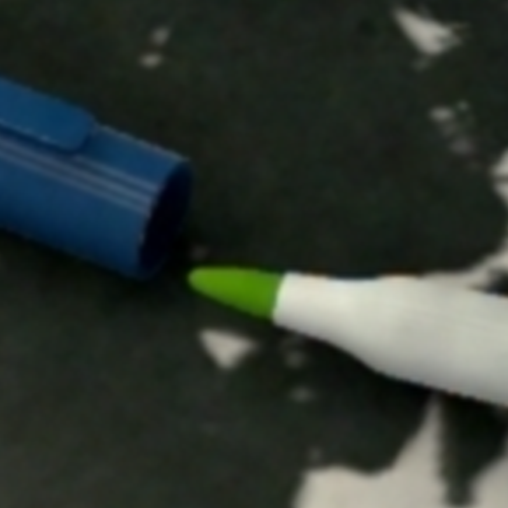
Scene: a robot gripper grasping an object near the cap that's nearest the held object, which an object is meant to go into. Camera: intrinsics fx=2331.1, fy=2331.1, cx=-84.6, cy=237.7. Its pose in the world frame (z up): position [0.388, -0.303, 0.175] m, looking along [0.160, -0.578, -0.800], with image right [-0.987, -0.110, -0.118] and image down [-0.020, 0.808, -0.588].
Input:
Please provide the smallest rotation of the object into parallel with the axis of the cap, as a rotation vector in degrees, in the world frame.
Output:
[0, 0, -10]
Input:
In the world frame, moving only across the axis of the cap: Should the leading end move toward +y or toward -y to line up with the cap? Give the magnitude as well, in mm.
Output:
4 mm -y
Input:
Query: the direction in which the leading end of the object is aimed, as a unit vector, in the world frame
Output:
[0.97, -0.25, 0.00]
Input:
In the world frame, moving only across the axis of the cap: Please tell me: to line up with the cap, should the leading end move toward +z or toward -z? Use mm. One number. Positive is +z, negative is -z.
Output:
-1
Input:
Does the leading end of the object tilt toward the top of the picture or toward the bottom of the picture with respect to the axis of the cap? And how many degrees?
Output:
8 degrees down
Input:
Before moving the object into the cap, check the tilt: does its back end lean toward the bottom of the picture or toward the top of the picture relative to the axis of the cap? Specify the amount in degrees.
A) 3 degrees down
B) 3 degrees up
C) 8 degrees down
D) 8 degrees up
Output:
D
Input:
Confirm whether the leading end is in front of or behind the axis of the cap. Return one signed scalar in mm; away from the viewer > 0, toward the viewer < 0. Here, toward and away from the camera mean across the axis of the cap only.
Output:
-3
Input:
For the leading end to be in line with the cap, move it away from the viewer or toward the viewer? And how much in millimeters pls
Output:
3 mm away
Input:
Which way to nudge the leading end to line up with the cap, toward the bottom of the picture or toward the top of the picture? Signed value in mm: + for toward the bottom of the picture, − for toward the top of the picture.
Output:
-4
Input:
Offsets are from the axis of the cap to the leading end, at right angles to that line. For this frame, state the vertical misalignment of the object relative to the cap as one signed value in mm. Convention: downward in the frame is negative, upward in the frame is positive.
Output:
-4 mm
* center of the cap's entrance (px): (165, 220)
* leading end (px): (189, 276)
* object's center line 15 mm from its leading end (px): (370, 319)
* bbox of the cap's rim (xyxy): [140, 168, 190, 271]
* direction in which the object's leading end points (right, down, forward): [-0.93, -0.22, 0.30]
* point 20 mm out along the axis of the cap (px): (389, 306)
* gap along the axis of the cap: 4 mm
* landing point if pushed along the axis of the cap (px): (140, 257)
